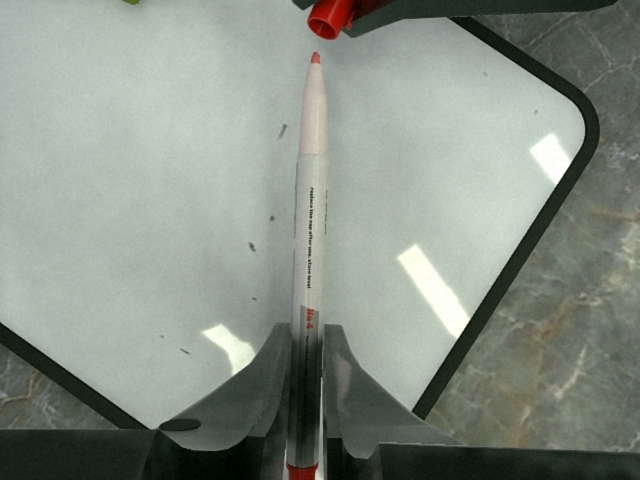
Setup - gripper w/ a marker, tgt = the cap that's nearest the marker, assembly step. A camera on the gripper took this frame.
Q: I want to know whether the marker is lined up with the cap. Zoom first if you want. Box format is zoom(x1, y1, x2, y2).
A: zoom(210, 10, 390, 190)
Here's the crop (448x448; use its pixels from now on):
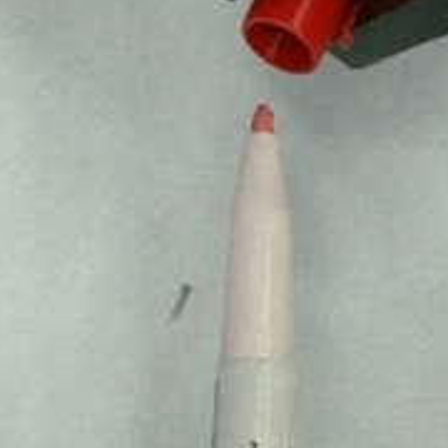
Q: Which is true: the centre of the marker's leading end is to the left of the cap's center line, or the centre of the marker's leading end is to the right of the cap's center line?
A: Right
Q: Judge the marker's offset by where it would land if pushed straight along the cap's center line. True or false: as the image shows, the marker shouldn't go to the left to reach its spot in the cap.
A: False
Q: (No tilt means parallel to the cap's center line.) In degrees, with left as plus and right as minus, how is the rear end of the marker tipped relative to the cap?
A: -22.5°
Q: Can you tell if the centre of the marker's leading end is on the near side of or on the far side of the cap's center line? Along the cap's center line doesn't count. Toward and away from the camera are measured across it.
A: Far side
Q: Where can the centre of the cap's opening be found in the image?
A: [279, 47]
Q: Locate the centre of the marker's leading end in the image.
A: [263, 105]
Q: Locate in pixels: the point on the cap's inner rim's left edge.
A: [247, 28]
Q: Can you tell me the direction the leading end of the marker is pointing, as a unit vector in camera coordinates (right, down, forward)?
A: [0.03, -1.00, 0.01]
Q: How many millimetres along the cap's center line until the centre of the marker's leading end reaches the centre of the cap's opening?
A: 5.6 mm
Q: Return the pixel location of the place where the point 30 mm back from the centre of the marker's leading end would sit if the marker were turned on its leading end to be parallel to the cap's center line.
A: [163, 319]
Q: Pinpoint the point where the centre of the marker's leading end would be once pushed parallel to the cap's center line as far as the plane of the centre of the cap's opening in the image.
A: [281, 65]
